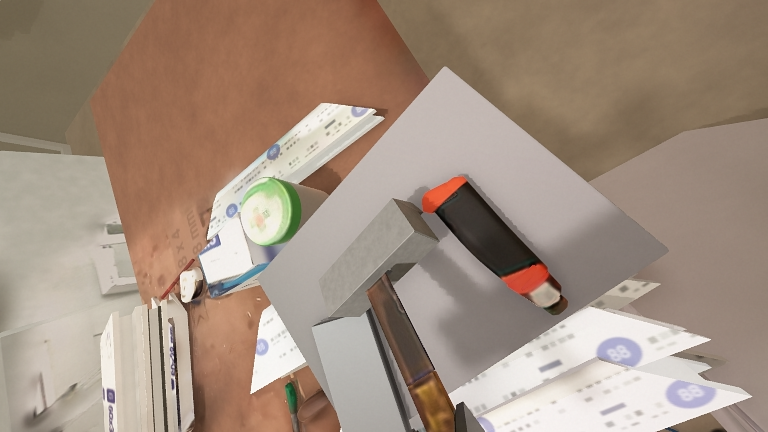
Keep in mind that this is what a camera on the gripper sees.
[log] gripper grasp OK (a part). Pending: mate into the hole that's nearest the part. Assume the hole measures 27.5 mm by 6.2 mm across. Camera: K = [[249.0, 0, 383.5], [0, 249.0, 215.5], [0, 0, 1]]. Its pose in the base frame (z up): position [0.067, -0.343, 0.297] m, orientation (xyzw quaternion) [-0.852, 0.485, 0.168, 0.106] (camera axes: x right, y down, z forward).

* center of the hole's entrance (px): (378, 281)
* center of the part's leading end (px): (375, 282)
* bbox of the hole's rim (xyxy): [364, 269, 393, 292]
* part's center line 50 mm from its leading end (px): (410, 355)
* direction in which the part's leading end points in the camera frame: [-0.42, -0.71, 0.57]
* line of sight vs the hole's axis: 62 degrees
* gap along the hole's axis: 6.9 mm
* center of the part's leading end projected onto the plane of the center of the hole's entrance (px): (372, 274)
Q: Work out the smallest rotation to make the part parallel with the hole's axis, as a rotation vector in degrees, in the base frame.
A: [-5, 2, 2]
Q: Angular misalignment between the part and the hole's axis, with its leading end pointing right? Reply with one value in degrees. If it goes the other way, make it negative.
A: -1
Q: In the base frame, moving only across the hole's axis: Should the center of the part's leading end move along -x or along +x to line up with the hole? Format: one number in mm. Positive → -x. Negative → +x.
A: 6.8
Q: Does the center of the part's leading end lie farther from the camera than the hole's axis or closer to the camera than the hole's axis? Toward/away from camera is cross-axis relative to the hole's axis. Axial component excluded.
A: closer
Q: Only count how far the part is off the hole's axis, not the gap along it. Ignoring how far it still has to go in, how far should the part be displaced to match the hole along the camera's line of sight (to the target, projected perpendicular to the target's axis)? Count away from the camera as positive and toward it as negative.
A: +14.3 mm
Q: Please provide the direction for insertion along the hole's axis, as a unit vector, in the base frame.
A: [0.26, 0.87, -0.43]
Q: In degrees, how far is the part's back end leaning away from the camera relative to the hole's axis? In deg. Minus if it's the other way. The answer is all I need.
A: 6
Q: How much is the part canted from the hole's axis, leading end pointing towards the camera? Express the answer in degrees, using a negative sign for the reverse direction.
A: 6
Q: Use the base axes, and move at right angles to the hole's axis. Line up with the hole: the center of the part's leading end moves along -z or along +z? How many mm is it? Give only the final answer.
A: -z, 12.1 mm
